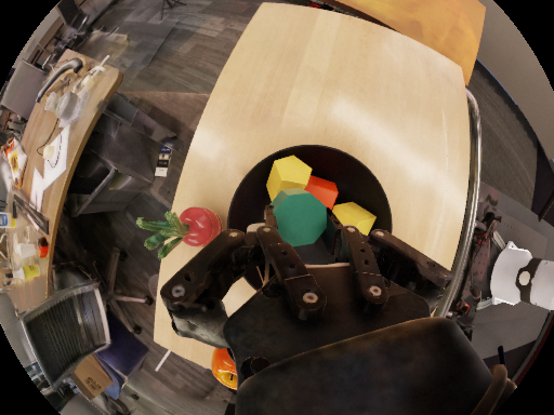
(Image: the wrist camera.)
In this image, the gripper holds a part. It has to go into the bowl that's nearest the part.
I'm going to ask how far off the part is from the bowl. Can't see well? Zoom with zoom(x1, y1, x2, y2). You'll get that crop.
zoom(170, 30, 480, 340)
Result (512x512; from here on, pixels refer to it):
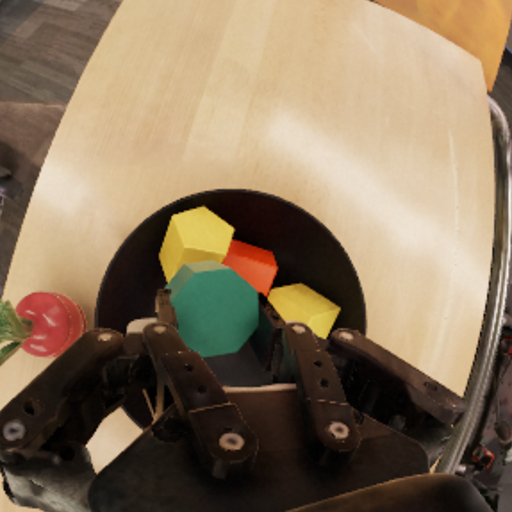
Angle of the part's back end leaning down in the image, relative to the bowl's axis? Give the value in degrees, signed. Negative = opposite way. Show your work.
Leading end at (201, 297)
30 mm back along its center line: (213, 310)
If it were straight, that would be at (201, 296)
The difference has a component of 14.4 px down in the image
At about 2.29 px/mm, that's 14.4 / 2.29 = 6.3 mm
Its back end leans asin(6.3 / 30) = 12° that way, so its leading end points up in the image
Answer: +12
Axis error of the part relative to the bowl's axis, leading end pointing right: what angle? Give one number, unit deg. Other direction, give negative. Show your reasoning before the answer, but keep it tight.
Leading end at (201, 297)
30 mm back along its center line: (213, 310)
If it were straight, that would be at (201, 296)
The difference has a component of 12.5 px right
At about 2.28 px/mm, that's 12.5 / 2.28 = 5.5 mm
Its back end leans asin(5.5 / 30) = 11° that way, so its leading end points left
Answer: -11
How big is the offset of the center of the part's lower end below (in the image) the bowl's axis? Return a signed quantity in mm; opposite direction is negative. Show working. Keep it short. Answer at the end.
Leading end at (201, 297), bowl at (235, 329)
Gap along the axis ≈ 21.1 mm
Pushed straight in, it lands at (201, 297)
Its miss has a component of 31.8 px up in the image
Scale that way ≈ 1.71 px/mm
Offset = 31.8 / 1.71 = 18.6 mm
Answer: -18.6
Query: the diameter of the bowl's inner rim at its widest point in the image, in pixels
269 px
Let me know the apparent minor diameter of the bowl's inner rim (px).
264 px
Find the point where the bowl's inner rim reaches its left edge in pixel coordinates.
(97, 328)
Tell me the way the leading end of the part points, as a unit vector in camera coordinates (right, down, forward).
[-0.11, -0.18, 0.98]
